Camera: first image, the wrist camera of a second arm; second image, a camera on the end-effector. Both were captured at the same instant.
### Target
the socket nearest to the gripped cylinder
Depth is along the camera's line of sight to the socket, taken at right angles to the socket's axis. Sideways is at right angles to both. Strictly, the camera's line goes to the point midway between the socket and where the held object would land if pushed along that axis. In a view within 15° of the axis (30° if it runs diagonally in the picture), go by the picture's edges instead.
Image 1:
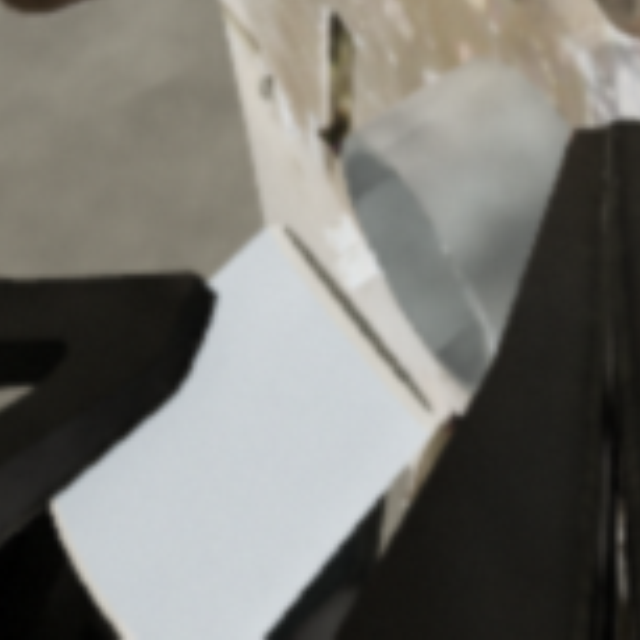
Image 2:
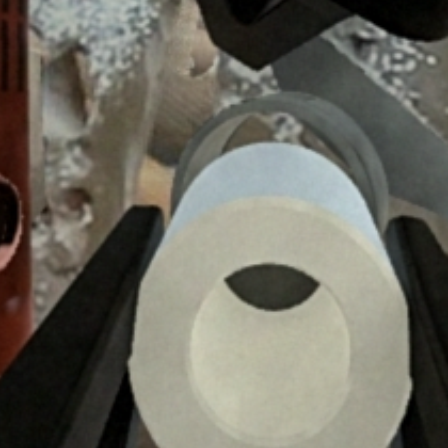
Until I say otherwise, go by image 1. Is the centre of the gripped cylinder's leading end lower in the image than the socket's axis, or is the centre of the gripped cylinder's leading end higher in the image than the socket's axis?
Lower
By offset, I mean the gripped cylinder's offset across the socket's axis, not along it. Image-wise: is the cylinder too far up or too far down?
Too far down
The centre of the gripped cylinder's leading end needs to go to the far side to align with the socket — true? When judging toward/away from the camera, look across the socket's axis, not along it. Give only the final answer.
No
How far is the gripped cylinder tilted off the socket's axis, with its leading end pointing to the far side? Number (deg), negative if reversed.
-11
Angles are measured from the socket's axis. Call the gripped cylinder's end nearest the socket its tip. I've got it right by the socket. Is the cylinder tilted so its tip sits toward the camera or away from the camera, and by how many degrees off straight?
Tip toward the camera, 11°
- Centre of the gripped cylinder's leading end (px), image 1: (356,315)
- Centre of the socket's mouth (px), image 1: (410,264)
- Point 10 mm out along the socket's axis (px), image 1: (345,313)
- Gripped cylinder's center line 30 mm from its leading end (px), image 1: (151,531)
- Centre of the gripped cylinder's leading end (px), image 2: (272,246)
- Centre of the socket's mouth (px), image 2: (268,210)
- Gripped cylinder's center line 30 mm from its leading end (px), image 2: (270,342)
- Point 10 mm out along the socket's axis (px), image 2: (252,224)
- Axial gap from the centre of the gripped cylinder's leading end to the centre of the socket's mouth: 0.0081 m
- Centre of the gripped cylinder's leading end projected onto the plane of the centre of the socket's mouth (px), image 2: (284,233)
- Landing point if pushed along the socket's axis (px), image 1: (407,275)
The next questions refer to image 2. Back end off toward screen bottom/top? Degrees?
Toward screen bottom, 5°
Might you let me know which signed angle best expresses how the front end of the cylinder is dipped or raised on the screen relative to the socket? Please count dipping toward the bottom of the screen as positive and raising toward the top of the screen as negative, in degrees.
-5°
